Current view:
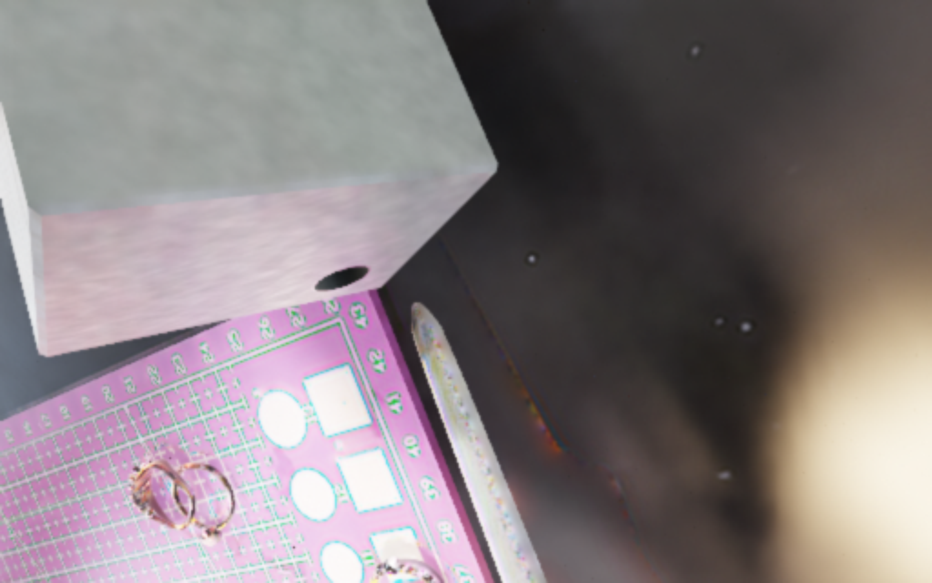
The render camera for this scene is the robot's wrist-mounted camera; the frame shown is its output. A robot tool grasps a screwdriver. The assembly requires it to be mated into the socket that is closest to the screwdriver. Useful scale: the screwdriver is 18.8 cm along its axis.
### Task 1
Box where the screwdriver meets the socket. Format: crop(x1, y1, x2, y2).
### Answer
crop(170, 223, 530, 583)
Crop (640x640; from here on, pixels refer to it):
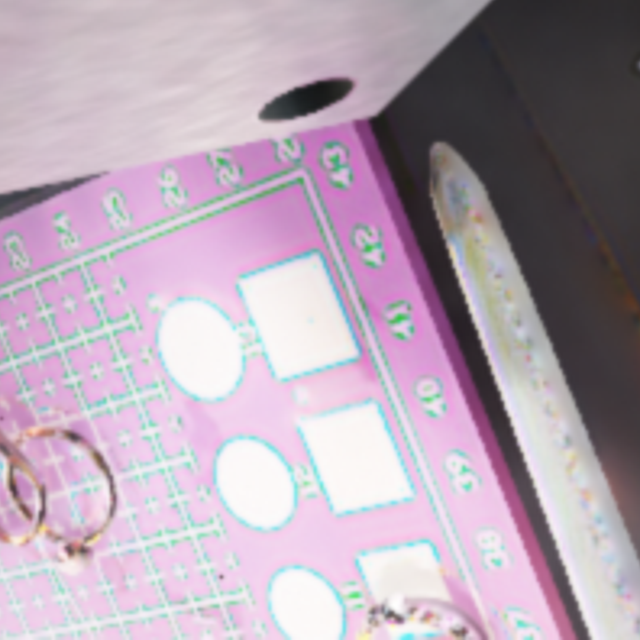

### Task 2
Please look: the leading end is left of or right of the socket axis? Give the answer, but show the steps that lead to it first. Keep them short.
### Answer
Leading end at [438, 143], socket at [306, 100]
Gap along the axis ≈ 6.7 mm
Pushed straight in, it lands at [406, 60]
Its miss has a component of 107.7 px right
Scale that way ≈ 13.69 px/mm
Offset = 107.7 / 13.69 = 7.9 mm
=> Right

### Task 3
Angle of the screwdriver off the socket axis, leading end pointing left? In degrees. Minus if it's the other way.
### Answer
-1

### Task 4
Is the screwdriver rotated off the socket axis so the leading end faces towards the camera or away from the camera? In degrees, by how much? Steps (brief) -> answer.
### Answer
If it were straight, the screwdriver would be seen about 77° from end-on
It's seen about 66° from end-on
Its rear end leans 77 - 66 = 11° towards the camera, so its leading end points away from the camera
=> 11° away

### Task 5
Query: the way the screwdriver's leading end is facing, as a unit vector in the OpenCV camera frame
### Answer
[-0.35, -0.85, 0.39]

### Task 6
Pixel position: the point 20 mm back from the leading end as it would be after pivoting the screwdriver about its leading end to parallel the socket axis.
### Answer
[540, 408]
